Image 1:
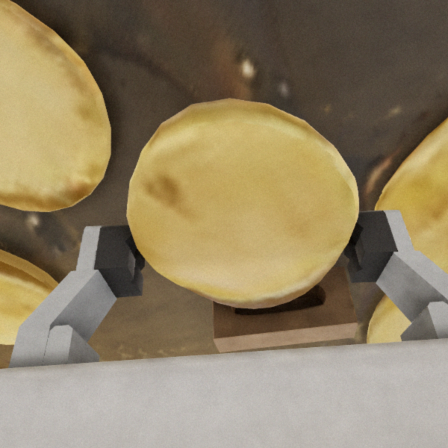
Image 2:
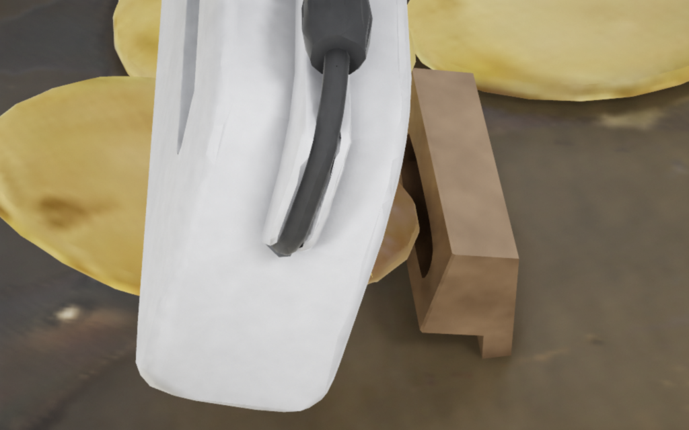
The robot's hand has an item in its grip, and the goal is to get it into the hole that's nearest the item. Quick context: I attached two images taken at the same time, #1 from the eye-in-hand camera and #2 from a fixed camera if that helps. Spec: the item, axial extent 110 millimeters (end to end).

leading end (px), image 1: (262, 302)
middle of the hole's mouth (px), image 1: (277, 300)
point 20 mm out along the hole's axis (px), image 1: (275, 278)
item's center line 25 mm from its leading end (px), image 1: (257, 279)
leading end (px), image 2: (415, 221)
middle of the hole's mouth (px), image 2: (415, 202)
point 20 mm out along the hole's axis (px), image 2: (338, 197)
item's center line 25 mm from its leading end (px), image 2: (321, 207)
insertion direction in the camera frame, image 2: [0.96, 0.06, 0.26]
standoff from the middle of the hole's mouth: 1 mm
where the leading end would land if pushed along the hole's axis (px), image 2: (420, 222)
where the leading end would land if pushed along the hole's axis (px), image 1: (262, 303)

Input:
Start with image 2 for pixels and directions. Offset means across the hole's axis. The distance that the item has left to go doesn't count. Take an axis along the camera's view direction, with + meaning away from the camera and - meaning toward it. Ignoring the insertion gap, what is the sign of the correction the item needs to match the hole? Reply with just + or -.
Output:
+

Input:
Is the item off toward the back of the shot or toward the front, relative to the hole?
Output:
Toward the front

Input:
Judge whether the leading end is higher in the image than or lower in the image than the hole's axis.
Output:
lower

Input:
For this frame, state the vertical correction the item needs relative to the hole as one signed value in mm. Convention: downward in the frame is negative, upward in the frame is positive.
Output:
+5 mm

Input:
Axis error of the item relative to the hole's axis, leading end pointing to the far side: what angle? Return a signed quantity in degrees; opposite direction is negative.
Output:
4.5

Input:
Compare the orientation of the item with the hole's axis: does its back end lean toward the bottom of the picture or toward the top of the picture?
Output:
up

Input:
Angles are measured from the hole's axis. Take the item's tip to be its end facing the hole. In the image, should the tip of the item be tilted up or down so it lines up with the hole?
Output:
up
